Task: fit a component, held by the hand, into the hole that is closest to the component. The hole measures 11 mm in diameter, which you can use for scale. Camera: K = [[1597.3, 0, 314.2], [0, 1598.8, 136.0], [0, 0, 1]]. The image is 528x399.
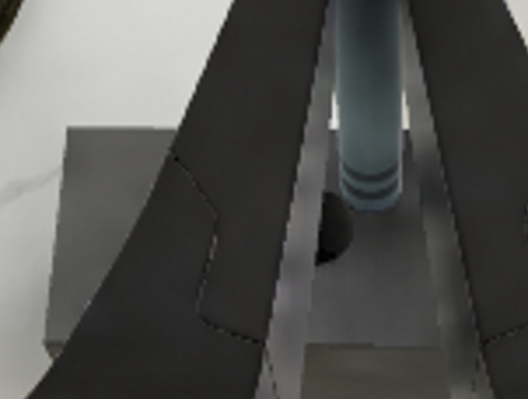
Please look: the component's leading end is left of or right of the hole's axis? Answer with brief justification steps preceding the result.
Leading end at (371, 191), hole at (313, 226)
Gap along the axis ≈ 5.2 mm
Pushed straight in, it lands at (371, 207)
Its miss has a component of 59.9 px right
Scale that way ≈ 7.52 px/mm
Offset = 59.9 / 7.52 = 8.0 mm
So: right
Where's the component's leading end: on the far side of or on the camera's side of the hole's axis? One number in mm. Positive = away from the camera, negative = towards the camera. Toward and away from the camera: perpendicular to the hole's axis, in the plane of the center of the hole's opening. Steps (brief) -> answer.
Leading end at (371, 191), hole at (313, 226)
Gap along the axis ≈ 5.2 mm
Pushed straight in, it lands at (371, 207)
Its miss has a component of 15.1 px away from the camera
Scale that way ≈ 6.88 px/mm
Offset = 15.1 / 6.88 = 2.2 mm
So: 2.2
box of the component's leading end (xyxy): [343, 165, 399, 217]
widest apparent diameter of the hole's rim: 83 px
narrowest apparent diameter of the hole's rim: 76 px
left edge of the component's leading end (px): (343, 192)
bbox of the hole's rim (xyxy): [271, 188, 354, 265]
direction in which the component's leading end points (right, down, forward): [0.04, 0.45, 0.89]
